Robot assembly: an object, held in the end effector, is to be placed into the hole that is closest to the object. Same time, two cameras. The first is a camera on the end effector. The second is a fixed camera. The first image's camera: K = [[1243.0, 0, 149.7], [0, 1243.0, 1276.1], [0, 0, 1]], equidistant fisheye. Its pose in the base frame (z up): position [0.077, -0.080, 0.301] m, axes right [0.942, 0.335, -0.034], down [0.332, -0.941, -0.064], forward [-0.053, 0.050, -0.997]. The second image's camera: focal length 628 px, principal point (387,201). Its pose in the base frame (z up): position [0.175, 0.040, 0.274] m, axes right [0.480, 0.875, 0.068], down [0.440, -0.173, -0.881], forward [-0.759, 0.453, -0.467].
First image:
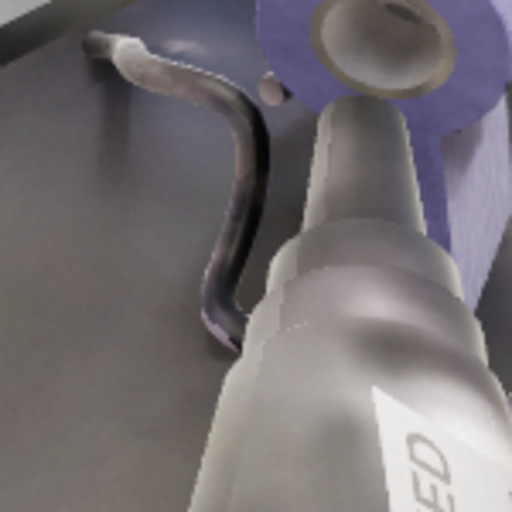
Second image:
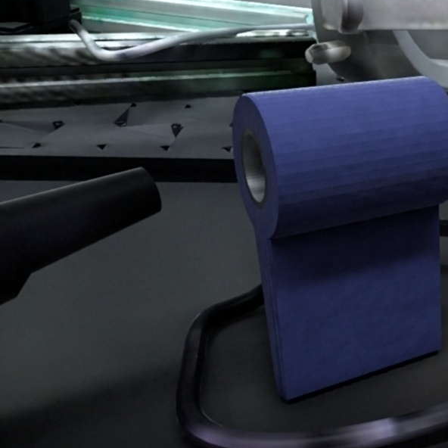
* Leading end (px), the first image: (362,124)
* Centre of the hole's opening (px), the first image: (382,42)
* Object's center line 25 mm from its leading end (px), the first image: (364,256)
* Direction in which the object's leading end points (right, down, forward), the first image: [0.07, -1.00, -0.04]
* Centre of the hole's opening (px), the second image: (253,168)
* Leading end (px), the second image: (149,189)
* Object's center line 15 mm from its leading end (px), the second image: (76,217)
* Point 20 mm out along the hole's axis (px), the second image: (162,181)
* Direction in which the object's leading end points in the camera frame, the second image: [0.72, -0.37, 0.59]
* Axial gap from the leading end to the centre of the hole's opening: 23.2 mm
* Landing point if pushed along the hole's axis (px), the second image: (257,172)
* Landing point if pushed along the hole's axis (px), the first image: (406,47)
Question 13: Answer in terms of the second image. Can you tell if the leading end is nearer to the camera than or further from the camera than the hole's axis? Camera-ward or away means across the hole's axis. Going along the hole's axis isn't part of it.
Nearer
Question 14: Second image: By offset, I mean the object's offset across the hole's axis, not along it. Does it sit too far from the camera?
No.
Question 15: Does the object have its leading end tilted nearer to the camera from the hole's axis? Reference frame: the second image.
No
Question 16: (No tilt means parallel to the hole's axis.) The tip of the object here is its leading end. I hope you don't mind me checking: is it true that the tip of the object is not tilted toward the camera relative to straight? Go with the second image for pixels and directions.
Yes
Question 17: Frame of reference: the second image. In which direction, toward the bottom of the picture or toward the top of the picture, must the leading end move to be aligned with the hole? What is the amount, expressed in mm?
Up, 1.2 mm
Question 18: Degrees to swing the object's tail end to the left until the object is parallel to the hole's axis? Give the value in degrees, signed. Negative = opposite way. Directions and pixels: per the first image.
16
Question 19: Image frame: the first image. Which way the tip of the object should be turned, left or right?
It should be turned to the right.
